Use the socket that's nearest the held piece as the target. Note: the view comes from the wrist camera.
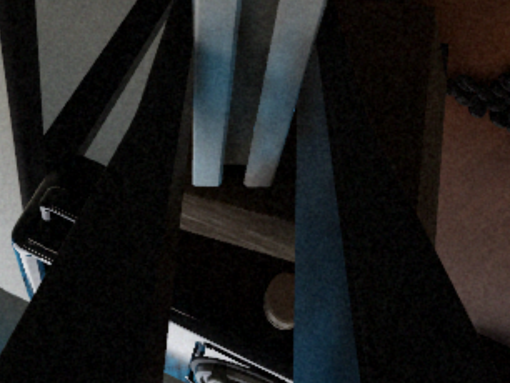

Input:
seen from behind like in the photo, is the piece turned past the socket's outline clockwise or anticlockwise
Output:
anticlockwise
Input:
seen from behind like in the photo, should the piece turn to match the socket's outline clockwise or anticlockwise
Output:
clockwise
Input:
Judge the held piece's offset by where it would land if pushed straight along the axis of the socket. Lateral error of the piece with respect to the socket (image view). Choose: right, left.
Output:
Left
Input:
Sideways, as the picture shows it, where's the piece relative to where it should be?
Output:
Too far left
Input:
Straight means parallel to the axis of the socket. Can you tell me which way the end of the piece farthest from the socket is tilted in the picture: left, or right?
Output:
Right
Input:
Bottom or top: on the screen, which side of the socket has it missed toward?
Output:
bottom
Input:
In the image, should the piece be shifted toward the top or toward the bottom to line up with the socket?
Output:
Toward the top
